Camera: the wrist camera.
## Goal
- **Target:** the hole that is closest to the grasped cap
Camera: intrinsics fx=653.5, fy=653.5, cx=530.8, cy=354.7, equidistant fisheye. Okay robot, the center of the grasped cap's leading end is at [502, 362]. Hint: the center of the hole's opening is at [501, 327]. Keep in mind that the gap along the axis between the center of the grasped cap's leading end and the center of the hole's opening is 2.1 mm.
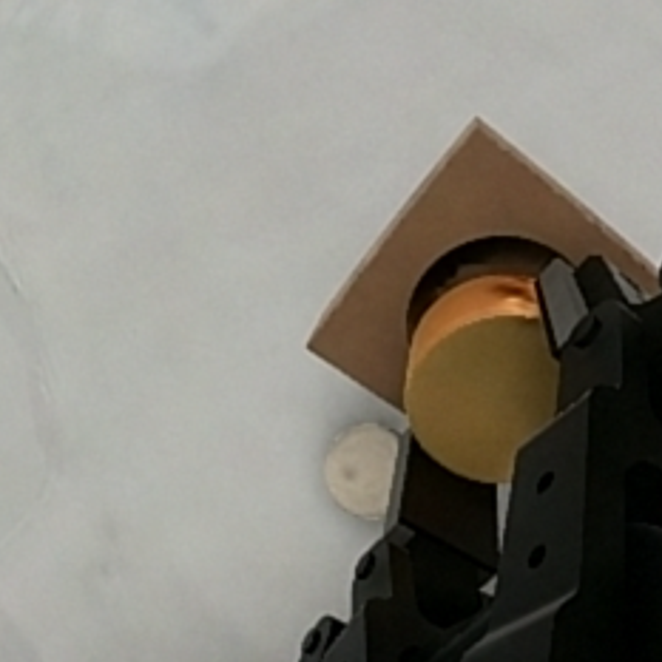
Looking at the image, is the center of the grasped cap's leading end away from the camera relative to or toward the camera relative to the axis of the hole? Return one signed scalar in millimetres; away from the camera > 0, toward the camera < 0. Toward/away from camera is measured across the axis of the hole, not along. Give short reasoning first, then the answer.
Leading end at [502, 362], hole at [501, 327]
Gap along the axis ≈ 2.1 mm
Pushed straight in, it lands at [502, 357]
Its miss has a component of 30.1 px away from the camera
Scale that way ≈ 4.13 px/mm
Offset = 30.1 / 4.13 = 7.3 mm
So: 7.3
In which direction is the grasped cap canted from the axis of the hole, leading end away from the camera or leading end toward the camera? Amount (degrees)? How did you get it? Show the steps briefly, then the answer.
If it were straight, the grasped cap would be seen about 27° from end-on
It's seen about 27° from end-on
Its back end leans 27 - 27 = 0°
So: 0 degrees
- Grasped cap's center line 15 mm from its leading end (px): [506, 396]
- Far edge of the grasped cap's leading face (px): [512, 439]
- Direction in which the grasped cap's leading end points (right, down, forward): [-0.09, -0.44, 0.89]
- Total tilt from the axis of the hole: 0 degrees
